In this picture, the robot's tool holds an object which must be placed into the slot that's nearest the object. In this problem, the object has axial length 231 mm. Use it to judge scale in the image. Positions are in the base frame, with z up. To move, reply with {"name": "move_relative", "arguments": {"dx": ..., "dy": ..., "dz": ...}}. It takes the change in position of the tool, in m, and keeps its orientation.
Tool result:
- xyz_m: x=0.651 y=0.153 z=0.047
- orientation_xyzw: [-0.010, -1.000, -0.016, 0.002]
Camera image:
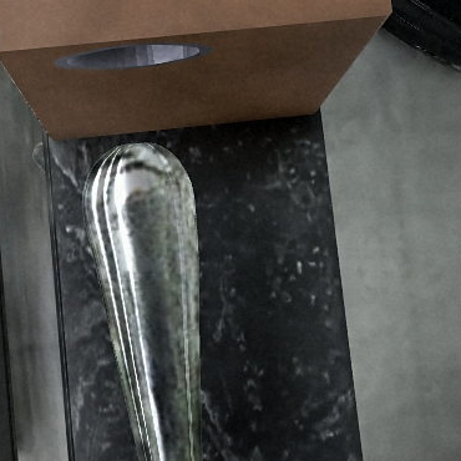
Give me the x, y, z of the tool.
x=0.651 y=0.153 z=0.047
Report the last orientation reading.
[-0.010, -1.000, -0.016, 0.002]
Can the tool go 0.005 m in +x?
{"name": "move_relative", "arguments": {"dx": 0.005, "dy": 0.000, "dz": 0.000}}
